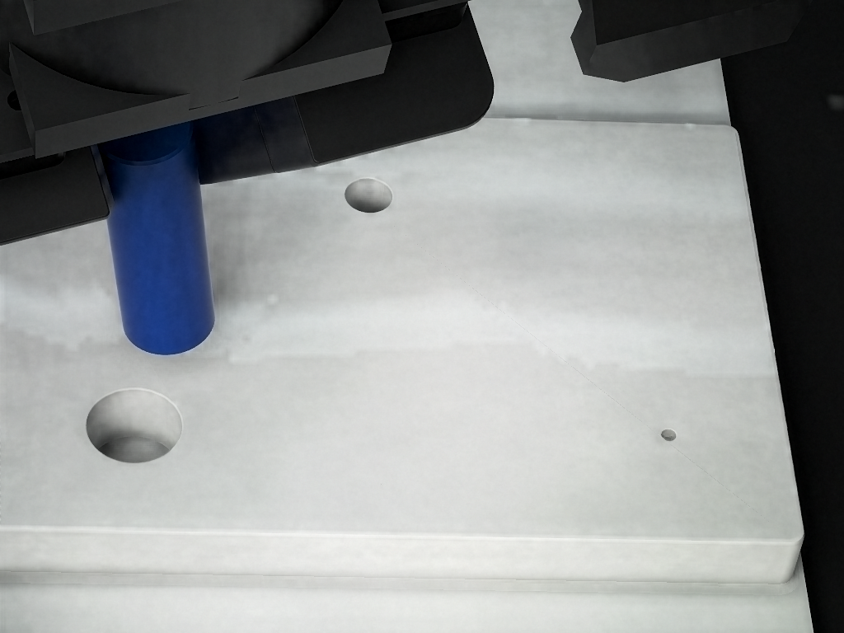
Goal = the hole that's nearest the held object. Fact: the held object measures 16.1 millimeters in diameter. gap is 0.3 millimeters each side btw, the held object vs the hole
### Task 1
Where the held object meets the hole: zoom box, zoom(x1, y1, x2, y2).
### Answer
zoom(0, 0, 470, 470)
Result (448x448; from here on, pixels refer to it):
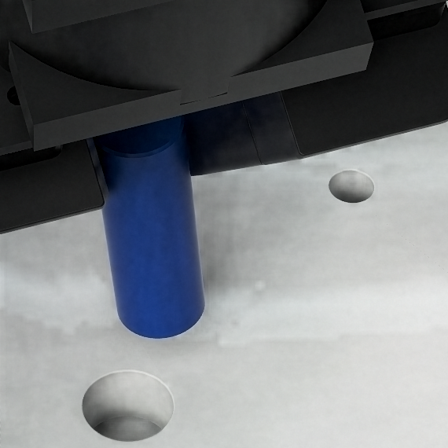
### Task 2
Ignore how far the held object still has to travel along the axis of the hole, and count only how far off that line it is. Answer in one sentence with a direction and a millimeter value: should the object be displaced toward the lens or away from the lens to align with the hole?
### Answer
It should be displaced 6 mm toward the lens.
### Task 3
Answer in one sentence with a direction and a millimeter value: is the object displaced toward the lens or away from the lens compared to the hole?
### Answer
It is displaced 6 mm away from the lens.
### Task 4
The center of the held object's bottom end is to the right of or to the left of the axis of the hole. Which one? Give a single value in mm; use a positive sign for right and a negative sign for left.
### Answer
+6
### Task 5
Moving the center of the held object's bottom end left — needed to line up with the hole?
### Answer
Yes
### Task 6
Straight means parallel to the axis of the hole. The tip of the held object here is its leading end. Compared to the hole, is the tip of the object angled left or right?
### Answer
Right.
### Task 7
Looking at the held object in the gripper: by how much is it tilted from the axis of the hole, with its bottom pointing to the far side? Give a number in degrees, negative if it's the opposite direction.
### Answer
+1.9
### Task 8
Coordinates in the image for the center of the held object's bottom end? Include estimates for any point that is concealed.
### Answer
[161, 305]
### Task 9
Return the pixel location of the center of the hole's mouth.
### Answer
[128, 405]
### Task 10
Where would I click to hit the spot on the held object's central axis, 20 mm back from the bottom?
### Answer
[151, 233]
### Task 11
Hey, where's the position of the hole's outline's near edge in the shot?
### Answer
[127, 440]
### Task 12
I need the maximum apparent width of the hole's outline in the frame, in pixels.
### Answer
91
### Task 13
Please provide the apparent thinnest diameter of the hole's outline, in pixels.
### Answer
69
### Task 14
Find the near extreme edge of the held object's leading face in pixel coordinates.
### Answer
[160, 340]
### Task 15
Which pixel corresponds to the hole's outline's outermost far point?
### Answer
[129, 370]
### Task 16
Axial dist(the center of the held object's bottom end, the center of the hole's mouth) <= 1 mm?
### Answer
No
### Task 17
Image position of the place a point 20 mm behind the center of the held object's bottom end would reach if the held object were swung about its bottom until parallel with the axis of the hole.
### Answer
[163, 231]
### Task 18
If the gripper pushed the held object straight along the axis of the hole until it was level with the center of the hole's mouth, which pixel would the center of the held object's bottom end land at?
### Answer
[158, 381]
